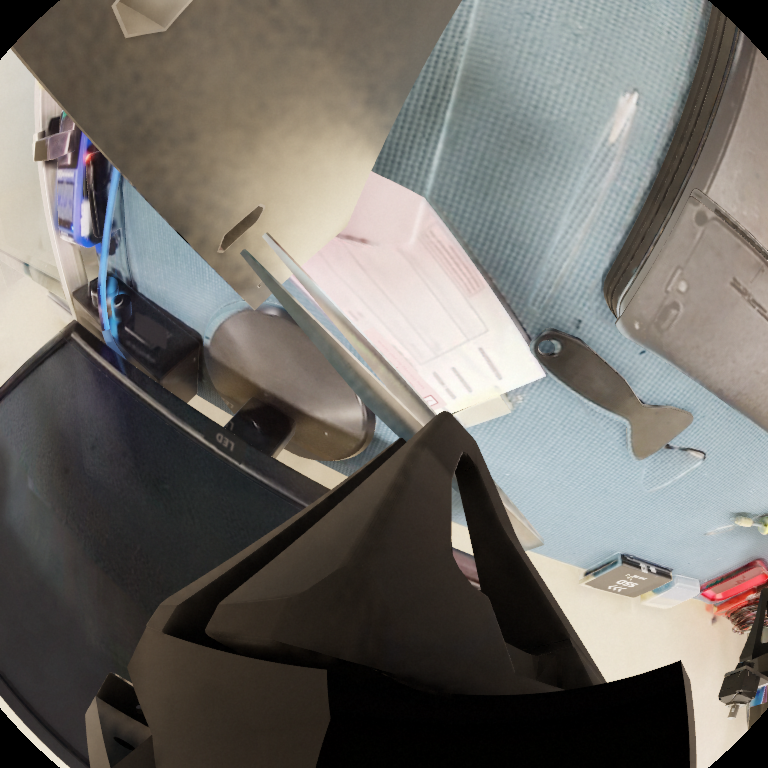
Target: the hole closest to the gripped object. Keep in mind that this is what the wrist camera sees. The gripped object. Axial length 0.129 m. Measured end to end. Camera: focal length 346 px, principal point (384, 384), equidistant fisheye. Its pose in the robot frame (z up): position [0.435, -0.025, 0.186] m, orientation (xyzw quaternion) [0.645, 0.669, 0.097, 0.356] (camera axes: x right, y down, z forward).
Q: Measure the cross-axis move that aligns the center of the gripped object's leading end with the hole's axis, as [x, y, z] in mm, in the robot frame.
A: [-0.2, 0.3, 0.1]
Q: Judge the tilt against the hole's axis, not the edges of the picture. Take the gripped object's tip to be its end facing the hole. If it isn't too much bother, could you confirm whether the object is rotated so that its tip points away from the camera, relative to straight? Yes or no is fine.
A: Yes
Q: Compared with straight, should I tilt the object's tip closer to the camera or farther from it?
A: Closer to the camera.
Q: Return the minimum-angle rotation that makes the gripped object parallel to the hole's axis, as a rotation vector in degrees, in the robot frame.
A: [-2, 3, -1]
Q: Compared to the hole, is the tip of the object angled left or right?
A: Right.
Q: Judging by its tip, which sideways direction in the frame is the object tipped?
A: Right
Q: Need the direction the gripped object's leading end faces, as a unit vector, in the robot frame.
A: [-0.74, -0.67, -0.06]
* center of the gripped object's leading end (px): (253, 242)
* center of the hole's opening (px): (240, 228)
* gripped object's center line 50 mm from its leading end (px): (381, 381)
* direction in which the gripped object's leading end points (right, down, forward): [-0.67, -0.72, -0.18]
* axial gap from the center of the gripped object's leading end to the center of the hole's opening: 5 mm
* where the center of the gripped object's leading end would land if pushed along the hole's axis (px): (240, 229)
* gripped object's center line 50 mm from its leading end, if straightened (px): (384, 376)
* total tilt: 3°
